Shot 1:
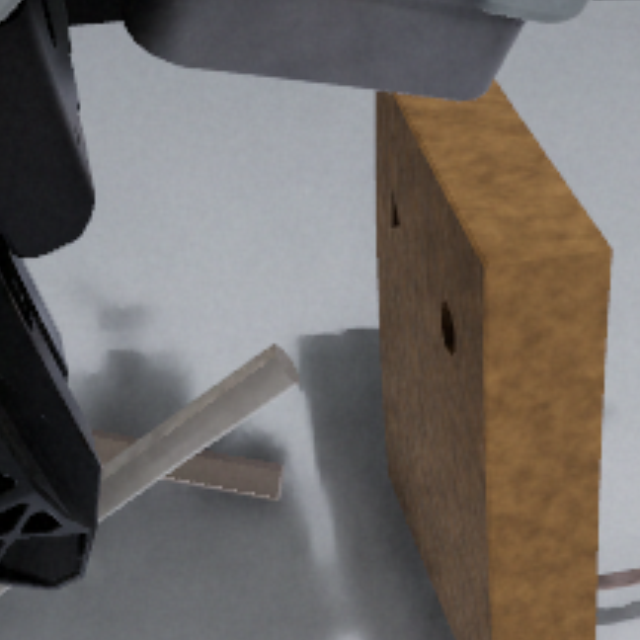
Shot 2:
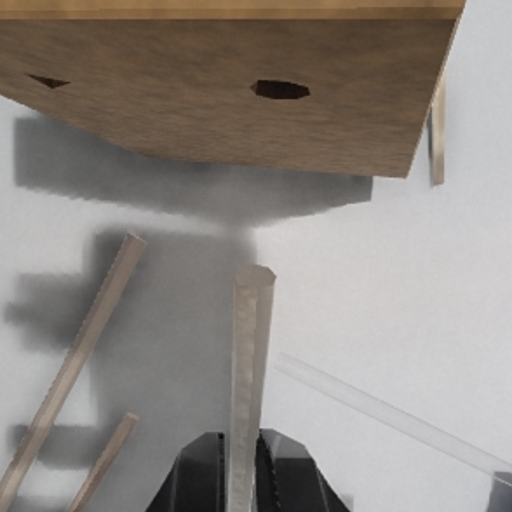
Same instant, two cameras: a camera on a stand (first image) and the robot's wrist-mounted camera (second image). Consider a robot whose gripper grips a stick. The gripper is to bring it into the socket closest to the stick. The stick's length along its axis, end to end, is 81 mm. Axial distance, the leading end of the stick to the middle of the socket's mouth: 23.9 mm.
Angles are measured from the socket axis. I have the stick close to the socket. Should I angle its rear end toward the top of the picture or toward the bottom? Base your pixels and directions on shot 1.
Top
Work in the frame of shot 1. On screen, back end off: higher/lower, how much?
Lower, 22.0°
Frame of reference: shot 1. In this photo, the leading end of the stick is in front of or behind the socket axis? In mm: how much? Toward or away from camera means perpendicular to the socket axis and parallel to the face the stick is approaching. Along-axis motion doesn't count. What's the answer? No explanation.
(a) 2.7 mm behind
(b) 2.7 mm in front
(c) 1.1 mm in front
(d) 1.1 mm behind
d
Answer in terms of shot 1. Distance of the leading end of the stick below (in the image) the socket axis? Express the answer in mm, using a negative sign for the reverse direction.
1.1
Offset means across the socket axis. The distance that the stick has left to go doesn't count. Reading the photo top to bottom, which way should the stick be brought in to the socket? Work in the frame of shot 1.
Toward the top
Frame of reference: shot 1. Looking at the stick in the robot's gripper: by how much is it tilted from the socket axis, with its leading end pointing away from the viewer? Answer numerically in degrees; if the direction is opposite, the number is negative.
-20.2
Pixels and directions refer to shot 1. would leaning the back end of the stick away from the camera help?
no
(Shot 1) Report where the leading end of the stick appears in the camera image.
(287, 364)
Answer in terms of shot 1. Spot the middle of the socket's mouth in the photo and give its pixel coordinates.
(447, 329)
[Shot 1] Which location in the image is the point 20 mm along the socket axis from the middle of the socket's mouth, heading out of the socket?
(313, 351)
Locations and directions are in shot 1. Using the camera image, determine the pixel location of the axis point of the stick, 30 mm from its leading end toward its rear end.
(125, 476)
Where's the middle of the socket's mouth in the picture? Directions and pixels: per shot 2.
(279, 90)
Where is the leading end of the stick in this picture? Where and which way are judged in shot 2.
(255, 275)
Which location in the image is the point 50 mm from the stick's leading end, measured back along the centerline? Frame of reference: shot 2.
(242, 458)
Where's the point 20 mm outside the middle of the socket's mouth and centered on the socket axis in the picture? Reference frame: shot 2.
(258, 249)
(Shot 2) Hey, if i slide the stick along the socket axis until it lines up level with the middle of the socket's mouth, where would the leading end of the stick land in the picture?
(279, 94)
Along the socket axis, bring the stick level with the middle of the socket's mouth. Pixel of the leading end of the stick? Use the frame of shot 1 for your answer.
(447, 337)
